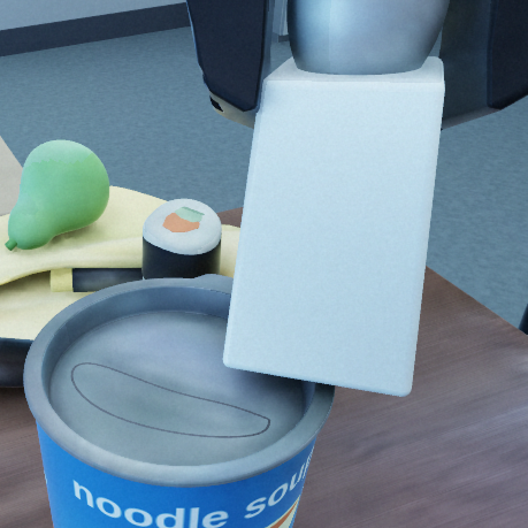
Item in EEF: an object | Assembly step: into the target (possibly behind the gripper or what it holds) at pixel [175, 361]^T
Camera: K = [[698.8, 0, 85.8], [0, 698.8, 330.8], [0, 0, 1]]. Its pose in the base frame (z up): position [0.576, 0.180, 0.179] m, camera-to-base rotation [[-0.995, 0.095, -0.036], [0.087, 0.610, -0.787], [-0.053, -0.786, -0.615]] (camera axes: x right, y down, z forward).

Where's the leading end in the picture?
(322, 340)
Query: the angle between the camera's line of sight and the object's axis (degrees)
62°
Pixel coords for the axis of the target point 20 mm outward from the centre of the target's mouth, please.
(178, 285)
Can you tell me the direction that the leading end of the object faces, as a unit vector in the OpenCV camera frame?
[0.05, 0.88, 0.47]
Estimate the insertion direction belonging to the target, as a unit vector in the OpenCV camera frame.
[0.05, 0.79, 0.62]
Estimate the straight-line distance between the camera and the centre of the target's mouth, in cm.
15.4 cm
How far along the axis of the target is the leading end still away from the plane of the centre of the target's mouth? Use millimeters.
4.4 mm
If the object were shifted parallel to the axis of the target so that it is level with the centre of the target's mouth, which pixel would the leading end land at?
(319, 356)
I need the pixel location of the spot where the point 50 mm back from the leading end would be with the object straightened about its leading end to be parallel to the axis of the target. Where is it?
(369, 109)
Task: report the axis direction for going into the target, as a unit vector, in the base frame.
[0.00, 0.00, -1.00]
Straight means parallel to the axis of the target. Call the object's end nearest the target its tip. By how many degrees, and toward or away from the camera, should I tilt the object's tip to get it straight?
10 degrees, away from the camera.
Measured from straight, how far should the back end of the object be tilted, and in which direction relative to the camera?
10°, toward the camera
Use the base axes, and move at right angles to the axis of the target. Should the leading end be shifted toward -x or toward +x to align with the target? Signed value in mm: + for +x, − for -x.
30.9
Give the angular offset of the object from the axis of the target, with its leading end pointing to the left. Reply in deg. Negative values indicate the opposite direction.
-2
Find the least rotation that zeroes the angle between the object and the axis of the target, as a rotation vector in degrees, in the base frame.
[-10, 1, 0]
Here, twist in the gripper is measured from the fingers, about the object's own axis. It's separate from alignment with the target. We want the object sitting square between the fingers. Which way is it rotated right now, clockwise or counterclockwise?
Right now it's rotated clockwise, by 10°.
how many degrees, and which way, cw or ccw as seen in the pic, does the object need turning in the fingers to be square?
10° ccw
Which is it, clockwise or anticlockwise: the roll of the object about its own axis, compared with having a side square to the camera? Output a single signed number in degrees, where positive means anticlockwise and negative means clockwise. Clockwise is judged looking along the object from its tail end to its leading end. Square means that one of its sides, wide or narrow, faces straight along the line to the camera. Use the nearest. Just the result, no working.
-4
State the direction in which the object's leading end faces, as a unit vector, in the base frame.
[0.02, 0.17, -0.99]
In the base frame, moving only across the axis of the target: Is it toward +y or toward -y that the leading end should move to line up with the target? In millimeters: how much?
-y, 2.8 mm
